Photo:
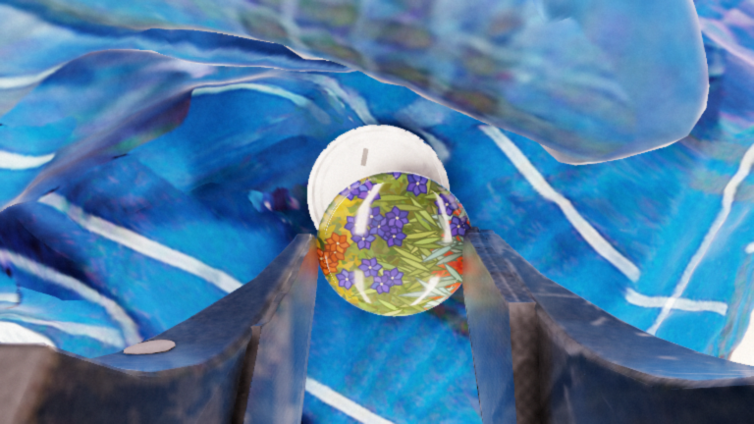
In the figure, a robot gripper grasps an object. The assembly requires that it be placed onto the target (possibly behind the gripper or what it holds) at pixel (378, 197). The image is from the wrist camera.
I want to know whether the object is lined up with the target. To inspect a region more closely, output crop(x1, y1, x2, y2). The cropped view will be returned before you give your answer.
crop(230, 34, 620, 424)
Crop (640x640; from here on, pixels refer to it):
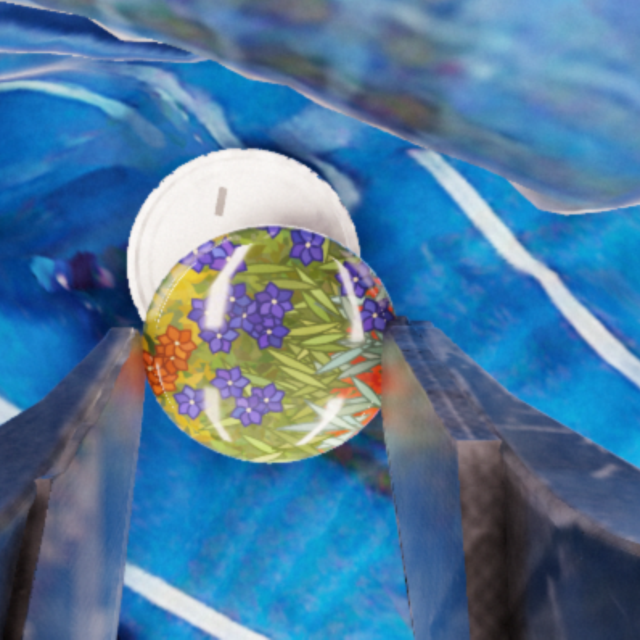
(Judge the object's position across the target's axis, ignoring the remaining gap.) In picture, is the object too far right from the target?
Yes
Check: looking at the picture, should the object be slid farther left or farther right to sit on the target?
Farther left
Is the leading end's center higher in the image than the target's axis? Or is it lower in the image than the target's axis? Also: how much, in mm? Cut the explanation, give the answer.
lower, 11.9 mm
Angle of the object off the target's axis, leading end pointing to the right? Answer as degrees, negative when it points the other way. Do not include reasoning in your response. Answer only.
-1
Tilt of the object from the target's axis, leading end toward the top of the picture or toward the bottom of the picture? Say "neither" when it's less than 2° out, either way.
up
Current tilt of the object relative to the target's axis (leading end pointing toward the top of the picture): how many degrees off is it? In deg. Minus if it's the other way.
9
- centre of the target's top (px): (243, 267)
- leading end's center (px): (270, 346)
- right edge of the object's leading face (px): (398, 346)
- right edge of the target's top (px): (361, 268)
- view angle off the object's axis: 25°
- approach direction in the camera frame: [0.05, -0.20, 0.98]
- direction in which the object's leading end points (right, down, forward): [0.03, -0.36, 0.93]
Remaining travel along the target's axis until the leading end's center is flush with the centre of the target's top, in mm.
Can't tell exactly when looking along the axis: probably 6 to 23 mm. A side view would settle it.
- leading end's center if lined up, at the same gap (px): (240, 276)
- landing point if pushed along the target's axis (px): (271, 333)
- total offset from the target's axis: 13.0 mm
